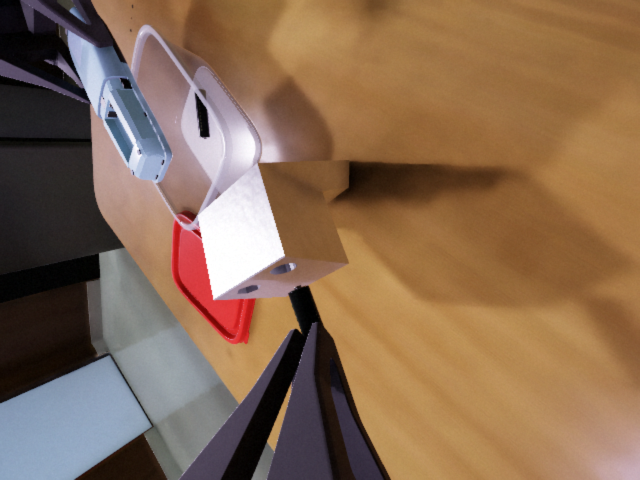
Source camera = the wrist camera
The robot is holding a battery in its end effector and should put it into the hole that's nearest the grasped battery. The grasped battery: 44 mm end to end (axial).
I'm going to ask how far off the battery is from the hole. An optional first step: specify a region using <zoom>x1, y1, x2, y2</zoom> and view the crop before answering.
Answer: <zoom>220, 220, 340, 340</zoom>
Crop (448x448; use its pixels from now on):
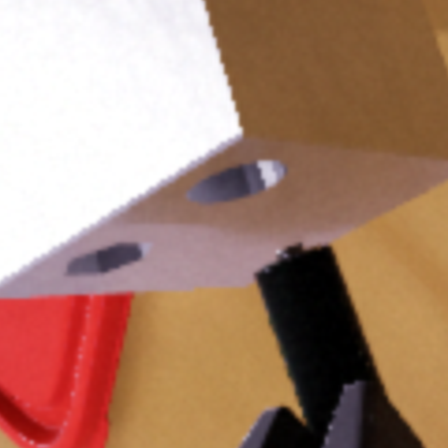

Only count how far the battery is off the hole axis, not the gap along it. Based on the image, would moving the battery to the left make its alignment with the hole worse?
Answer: No

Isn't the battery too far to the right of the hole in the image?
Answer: Yes

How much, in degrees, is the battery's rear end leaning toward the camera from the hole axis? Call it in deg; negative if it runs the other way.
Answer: -13

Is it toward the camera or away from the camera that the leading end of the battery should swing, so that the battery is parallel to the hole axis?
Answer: Away
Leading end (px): (288, 247)
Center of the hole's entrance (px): (237, 183)
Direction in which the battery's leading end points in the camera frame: [-0.35, -0.93, 0.13]
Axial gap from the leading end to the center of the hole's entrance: 9.9 mm
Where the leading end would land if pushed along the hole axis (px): (266, 173)
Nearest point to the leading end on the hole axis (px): (258, 257)
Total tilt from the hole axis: 14°
